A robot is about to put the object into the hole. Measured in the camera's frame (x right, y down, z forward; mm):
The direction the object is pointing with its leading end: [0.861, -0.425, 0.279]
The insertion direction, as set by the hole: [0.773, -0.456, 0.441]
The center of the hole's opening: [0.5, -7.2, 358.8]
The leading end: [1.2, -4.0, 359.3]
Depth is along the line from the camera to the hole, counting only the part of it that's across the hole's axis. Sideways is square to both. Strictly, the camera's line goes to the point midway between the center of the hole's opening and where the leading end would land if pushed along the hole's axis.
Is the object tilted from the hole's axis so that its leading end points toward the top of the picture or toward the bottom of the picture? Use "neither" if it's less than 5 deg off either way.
neither
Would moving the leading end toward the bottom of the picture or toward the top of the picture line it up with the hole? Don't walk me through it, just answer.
up
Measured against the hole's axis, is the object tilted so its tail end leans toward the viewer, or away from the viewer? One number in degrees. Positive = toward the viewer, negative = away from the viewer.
-10
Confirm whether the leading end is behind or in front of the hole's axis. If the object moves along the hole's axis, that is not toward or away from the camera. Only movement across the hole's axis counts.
behind
